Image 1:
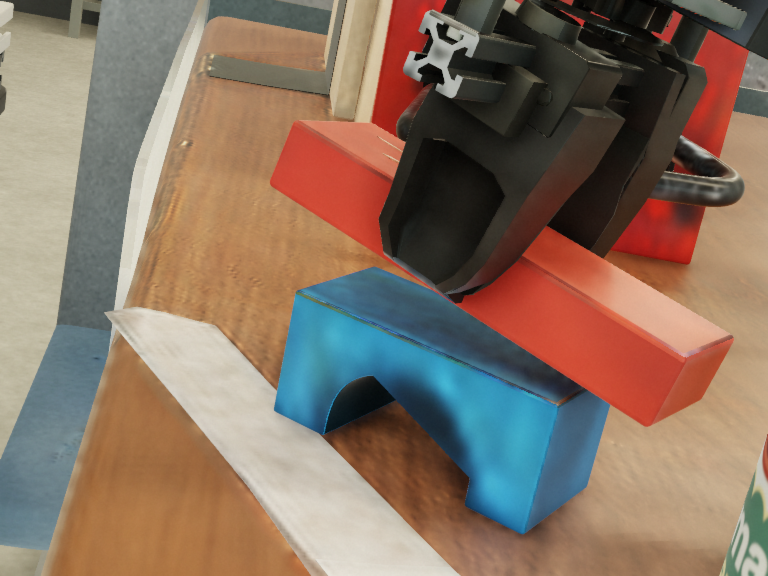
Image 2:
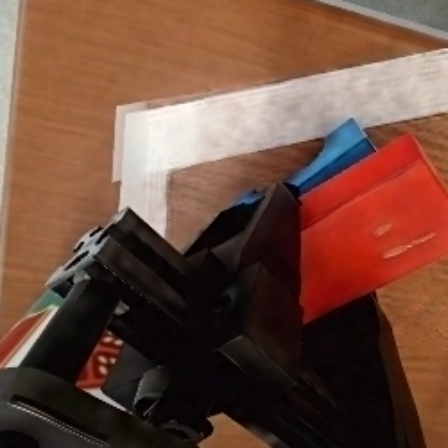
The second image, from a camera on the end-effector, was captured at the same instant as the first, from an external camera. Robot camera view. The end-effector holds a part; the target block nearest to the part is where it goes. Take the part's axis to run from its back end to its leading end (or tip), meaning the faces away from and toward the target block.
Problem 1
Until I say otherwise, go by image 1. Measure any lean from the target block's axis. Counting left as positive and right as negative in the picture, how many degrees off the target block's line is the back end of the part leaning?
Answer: -11.4°
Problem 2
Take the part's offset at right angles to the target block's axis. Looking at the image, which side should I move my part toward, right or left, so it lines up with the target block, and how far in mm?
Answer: Left, 2.2 mm
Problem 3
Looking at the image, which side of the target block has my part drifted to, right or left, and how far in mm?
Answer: Right, 2.2 mm
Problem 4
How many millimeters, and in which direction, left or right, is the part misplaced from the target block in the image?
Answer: 2.2 mm, right
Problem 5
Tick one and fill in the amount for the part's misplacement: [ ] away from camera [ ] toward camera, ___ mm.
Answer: Toward camera, 4.0 mm
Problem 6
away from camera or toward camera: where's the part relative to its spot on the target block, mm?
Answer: toward camera, 4.0 mm
